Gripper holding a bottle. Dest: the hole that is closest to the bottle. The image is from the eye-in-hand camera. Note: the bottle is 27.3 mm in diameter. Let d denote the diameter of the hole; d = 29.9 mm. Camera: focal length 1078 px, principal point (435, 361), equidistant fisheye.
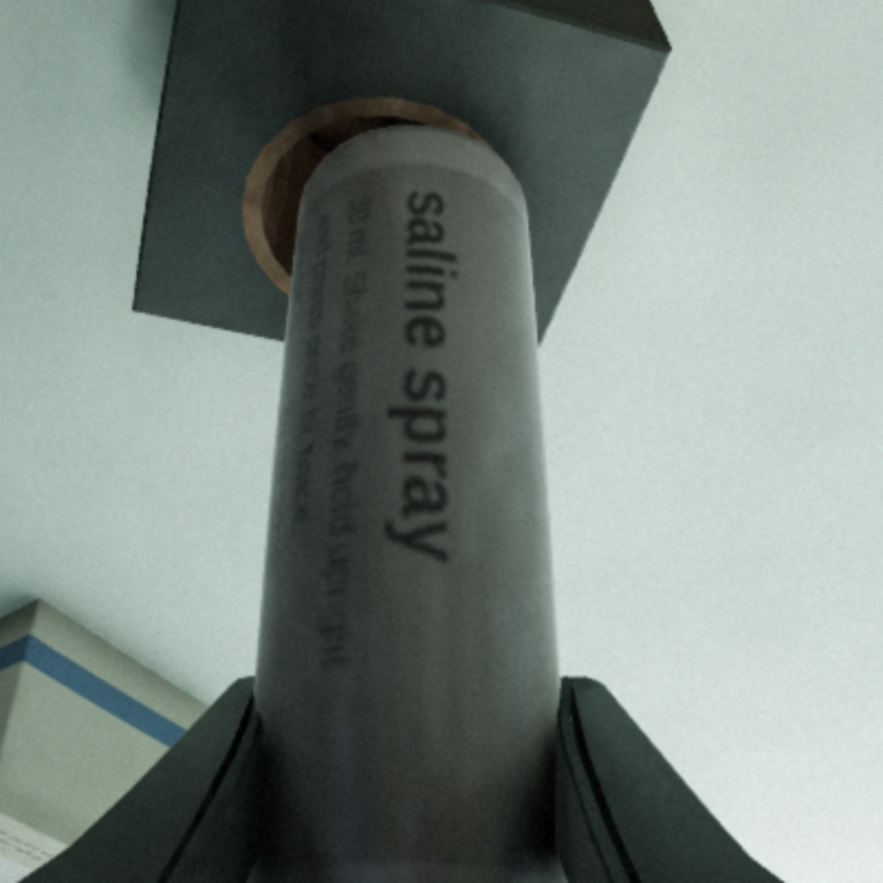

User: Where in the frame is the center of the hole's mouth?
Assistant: (379, 219)

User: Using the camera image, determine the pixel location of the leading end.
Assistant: (413, 201)

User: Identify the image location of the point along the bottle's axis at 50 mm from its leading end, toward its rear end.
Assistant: (408, 576)

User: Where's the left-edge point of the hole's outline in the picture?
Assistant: (260, 215)

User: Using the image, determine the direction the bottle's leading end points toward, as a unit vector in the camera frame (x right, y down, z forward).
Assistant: [0.00, -0.80, 0.60]

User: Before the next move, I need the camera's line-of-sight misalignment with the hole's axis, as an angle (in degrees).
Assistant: 34 degrees

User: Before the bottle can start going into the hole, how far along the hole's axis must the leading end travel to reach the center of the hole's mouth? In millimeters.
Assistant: 2.2 mm

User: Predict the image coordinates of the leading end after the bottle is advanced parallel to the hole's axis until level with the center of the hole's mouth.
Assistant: (413, 191)

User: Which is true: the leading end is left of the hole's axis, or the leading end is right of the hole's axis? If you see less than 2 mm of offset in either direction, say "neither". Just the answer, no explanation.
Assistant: Right

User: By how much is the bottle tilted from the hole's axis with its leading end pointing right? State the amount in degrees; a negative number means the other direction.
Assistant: 0

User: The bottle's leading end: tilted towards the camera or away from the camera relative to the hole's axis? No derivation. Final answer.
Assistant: Towards

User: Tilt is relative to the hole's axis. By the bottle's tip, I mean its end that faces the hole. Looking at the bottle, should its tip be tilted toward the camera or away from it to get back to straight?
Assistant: away

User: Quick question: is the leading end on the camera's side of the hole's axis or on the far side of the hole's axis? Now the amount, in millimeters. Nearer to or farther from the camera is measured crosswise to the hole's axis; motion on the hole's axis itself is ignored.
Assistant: Camera's side, 4.4 mm
